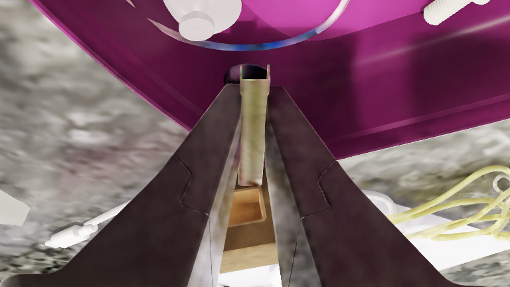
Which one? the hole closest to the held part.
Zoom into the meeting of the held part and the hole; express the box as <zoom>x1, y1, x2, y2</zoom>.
<zoom>200, 90, 340, 230</zoom>
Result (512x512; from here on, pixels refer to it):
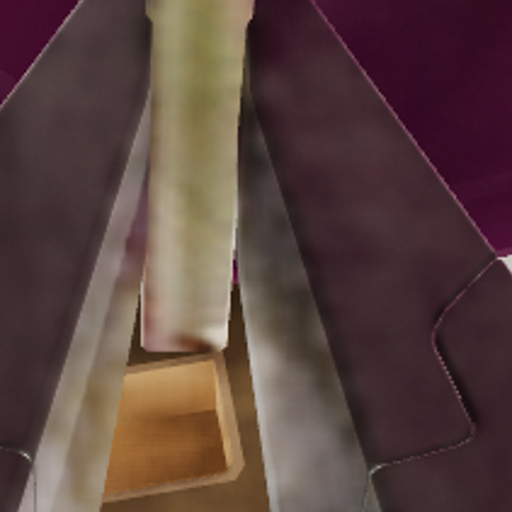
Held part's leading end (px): [183, 324]
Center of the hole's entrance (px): [152, 427]
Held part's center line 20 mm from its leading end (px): [189, 188]
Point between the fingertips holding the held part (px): [211, 16]
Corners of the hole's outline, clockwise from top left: [70, 384], [214, 359], [235, 471], [88, 496]
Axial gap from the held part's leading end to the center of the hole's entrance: 7.6 mm
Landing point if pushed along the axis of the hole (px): [186, 363]

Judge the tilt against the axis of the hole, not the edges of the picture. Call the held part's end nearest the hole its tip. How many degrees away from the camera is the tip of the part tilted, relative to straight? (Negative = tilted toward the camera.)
-4.5°

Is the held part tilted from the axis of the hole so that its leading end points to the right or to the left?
Left

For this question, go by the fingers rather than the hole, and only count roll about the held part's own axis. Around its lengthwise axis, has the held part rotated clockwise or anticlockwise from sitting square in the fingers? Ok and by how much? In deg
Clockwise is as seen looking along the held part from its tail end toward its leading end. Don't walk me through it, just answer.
1.8° anticlockwise

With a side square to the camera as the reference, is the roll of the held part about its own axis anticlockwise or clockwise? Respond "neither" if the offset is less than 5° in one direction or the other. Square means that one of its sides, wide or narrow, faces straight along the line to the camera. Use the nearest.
neither

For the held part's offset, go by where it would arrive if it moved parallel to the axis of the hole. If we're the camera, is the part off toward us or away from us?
away from us

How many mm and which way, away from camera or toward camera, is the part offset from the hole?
5.6 mm away from the camera.

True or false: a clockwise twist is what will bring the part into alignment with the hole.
False

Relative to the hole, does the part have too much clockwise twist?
Yes.
